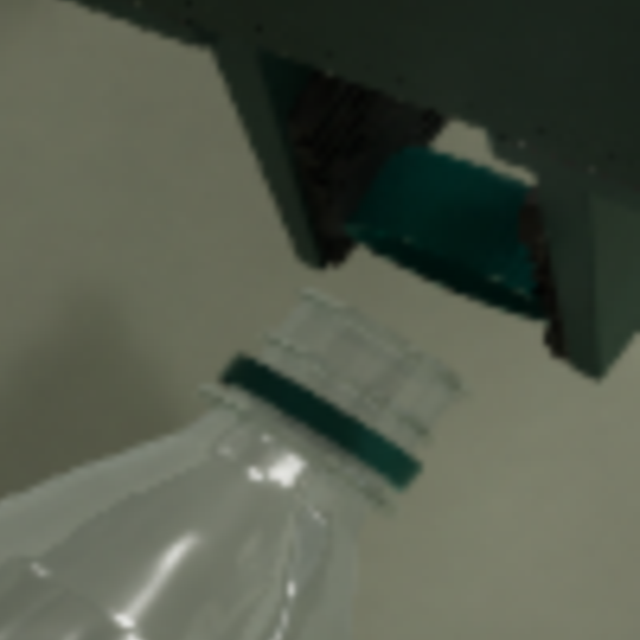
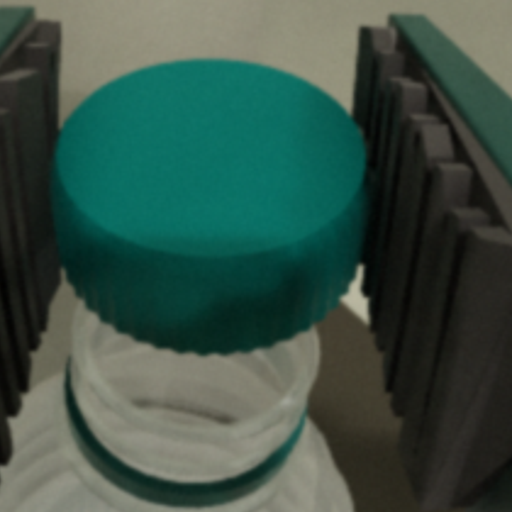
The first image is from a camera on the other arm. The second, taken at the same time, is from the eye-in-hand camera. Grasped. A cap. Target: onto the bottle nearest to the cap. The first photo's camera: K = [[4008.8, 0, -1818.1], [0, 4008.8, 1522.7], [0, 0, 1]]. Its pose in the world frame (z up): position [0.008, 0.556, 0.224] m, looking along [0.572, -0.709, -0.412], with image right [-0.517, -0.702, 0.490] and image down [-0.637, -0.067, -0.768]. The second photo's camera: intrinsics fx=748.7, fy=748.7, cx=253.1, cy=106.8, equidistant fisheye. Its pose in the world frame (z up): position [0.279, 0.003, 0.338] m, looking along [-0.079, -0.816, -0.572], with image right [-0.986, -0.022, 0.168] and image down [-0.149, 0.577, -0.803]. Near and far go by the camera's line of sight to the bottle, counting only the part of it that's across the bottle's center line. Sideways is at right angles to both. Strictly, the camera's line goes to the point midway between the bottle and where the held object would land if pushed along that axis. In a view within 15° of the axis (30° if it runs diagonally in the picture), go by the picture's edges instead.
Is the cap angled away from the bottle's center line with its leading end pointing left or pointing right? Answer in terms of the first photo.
Right
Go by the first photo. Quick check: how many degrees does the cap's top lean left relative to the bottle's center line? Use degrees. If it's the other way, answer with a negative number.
7
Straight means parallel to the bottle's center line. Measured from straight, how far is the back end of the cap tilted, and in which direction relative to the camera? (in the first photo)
2°, away from the camera
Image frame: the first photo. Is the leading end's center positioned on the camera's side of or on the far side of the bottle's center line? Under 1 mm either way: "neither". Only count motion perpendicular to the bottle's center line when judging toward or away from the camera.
Far side
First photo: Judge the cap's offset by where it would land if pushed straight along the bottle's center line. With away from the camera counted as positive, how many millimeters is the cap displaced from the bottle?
4.3 mm
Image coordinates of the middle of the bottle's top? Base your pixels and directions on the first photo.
[388, 338]
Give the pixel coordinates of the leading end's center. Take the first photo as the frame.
[453, 275]
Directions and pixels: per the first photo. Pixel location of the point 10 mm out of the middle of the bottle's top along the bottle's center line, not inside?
[439, 274]
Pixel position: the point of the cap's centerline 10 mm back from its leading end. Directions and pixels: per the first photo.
[496, 207]
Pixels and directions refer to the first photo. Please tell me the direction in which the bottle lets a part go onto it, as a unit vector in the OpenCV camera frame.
[-0.49, 0.77, 0.41]
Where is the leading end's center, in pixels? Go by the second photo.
[210, 231]
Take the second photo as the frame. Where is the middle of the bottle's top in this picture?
[198, 329]
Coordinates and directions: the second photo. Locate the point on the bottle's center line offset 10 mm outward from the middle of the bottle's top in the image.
[209, 270]
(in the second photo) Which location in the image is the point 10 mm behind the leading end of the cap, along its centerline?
[211, 158]
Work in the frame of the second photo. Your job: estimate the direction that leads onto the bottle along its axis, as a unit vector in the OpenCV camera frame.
[-0.17, 0.80, 0.57]
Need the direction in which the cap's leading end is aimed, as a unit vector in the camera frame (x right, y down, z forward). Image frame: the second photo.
[-0.04, 0.81, 0.59]
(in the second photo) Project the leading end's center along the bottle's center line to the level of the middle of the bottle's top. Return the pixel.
[198, 298]
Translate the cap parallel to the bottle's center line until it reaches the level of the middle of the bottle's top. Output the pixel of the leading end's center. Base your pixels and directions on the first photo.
[395, 346]
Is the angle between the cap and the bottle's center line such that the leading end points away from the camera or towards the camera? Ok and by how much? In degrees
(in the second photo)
Away, 1°
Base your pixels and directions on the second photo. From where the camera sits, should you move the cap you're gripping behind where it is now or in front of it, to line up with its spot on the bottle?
In front
